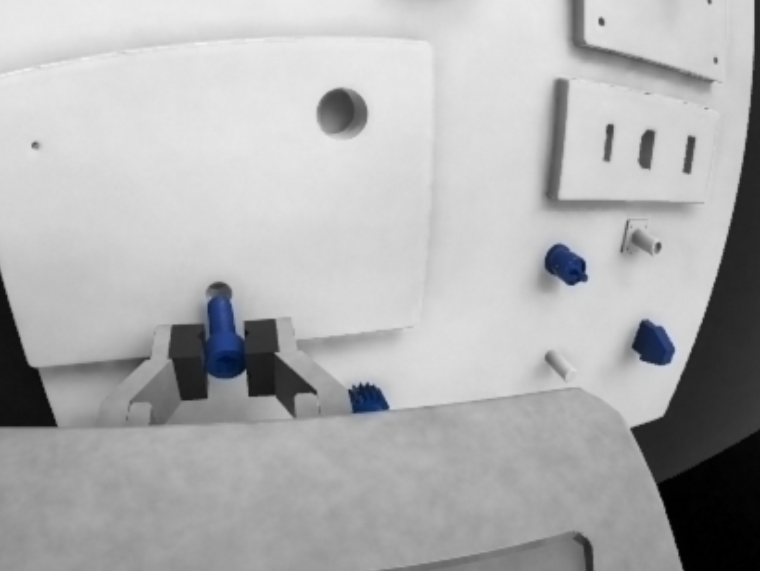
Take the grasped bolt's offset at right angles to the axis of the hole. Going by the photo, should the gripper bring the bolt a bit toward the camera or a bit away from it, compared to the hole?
A bit toward the camera, 1.6 mm.
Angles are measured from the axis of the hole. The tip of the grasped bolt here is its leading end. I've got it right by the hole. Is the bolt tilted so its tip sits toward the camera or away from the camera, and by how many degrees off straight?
Tip toward the camera, 12°
